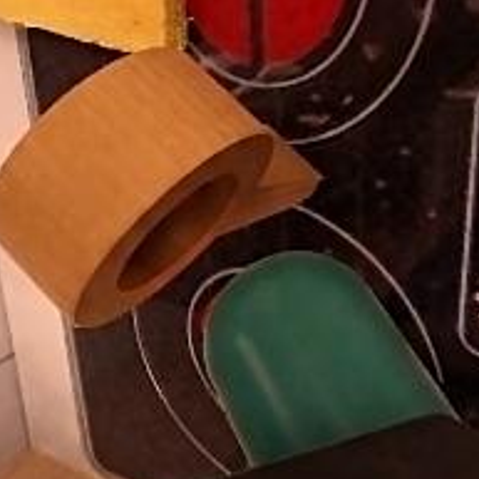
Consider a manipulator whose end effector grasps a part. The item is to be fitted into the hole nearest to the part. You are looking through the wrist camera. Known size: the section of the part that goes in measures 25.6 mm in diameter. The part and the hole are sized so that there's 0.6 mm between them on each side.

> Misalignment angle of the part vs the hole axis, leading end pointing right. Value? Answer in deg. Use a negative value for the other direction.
13

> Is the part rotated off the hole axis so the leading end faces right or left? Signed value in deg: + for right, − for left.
13

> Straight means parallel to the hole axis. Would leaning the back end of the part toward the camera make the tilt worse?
Yes

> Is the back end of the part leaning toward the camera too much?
Yes

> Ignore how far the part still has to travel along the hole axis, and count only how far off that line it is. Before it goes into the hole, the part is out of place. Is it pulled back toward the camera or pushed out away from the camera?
Pulled back
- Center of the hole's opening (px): (180, 232)
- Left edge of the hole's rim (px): (120, 291)
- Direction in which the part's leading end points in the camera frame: [-0.51, -0.75, 0.42]
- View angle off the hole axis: 75°
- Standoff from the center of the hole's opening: 15 mm
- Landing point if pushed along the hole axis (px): (181, 201)
